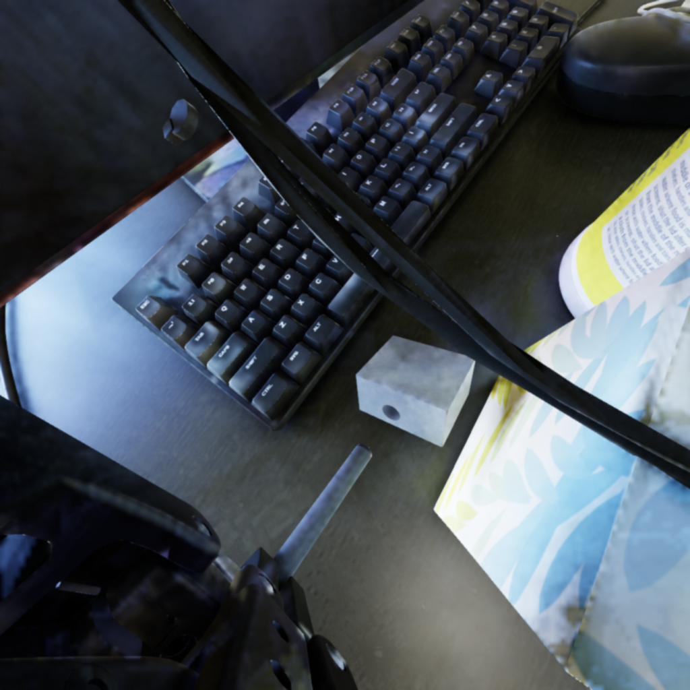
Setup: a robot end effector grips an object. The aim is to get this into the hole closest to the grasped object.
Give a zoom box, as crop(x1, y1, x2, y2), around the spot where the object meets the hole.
crop(300, 360, 440, 500)
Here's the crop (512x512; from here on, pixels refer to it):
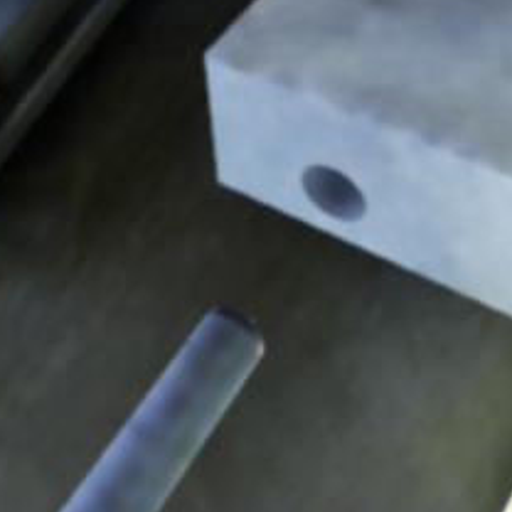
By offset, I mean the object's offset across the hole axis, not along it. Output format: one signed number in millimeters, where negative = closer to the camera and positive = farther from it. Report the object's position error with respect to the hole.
5.1
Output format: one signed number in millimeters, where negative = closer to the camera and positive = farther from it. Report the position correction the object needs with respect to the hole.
-5.1
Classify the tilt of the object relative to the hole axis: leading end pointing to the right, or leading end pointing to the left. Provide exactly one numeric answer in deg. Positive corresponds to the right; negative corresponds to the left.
0
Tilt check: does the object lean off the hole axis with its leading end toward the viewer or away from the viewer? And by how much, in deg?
Away, 4°
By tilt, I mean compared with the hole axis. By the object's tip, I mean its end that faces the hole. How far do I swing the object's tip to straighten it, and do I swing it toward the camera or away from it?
4°, toward the camera
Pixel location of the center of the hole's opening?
(333, 193)
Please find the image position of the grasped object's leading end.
(244, 319)
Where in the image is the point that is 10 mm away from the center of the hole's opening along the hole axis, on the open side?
(297, 243)
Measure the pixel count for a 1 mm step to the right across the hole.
7.4
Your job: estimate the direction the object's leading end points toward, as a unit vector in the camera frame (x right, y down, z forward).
[0.55, -0.48, 0.68]
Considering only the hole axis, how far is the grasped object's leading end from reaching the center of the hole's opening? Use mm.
20.8 mm
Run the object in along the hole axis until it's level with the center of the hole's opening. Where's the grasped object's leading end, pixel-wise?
(322, 211)
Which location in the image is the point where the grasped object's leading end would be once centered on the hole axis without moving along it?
(255, 302)
